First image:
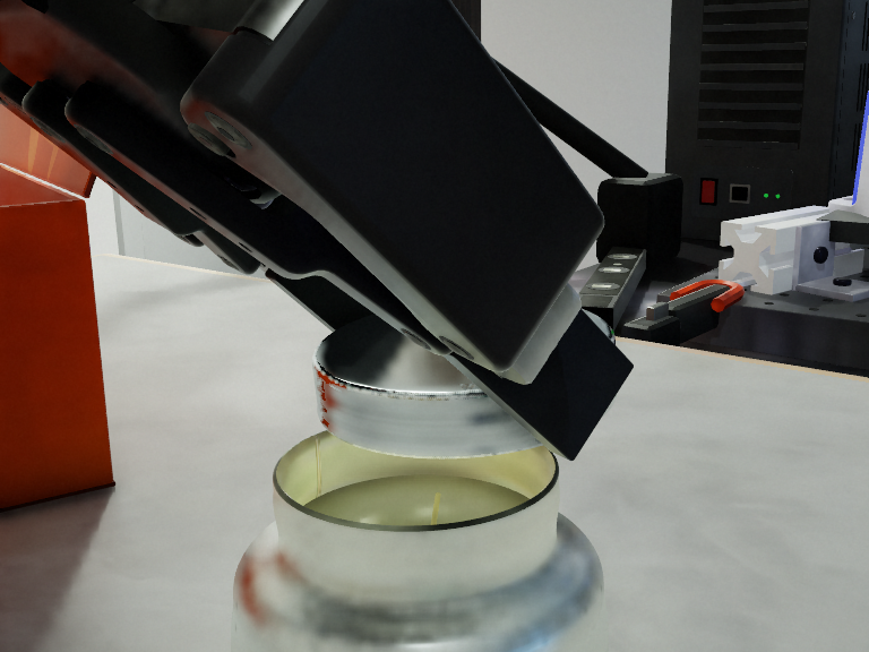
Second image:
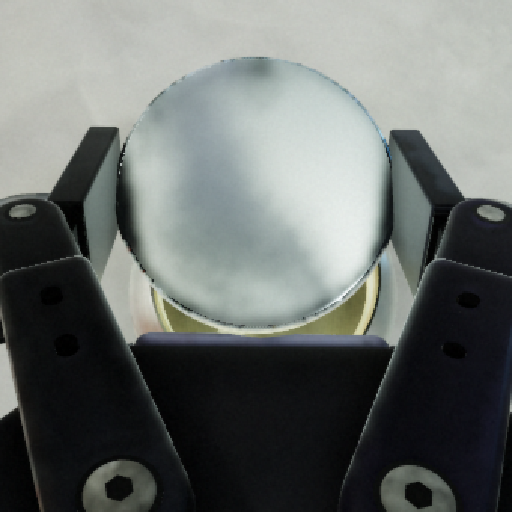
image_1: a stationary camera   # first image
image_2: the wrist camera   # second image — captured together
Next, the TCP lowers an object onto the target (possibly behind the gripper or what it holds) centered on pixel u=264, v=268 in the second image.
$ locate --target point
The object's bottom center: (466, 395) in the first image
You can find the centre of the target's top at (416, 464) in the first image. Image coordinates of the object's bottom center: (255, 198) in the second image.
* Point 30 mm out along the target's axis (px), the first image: (412, 324)
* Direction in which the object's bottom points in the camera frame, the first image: [0.08, 0.95, 0.30]
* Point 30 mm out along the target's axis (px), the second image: (268, 239)
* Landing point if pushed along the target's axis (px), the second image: (254, 212)
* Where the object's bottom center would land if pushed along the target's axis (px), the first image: (467, 444)
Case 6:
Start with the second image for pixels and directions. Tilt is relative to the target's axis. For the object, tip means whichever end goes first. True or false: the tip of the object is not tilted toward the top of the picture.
False
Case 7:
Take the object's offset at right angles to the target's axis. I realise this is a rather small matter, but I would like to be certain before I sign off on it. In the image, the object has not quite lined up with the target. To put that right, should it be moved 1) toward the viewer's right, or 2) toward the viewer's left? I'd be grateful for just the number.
1
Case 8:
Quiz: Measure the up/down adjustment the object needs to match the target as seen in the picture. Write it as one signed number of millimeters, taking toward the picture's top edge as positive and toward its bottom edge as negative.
-14.9 mm
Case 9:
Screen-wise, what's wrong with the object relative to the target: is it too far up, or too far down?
It's too far up on the screen.
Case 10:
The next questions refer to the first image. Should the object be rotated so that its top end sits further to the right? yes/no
yes
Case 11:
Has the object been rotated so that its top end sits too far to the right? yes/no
no
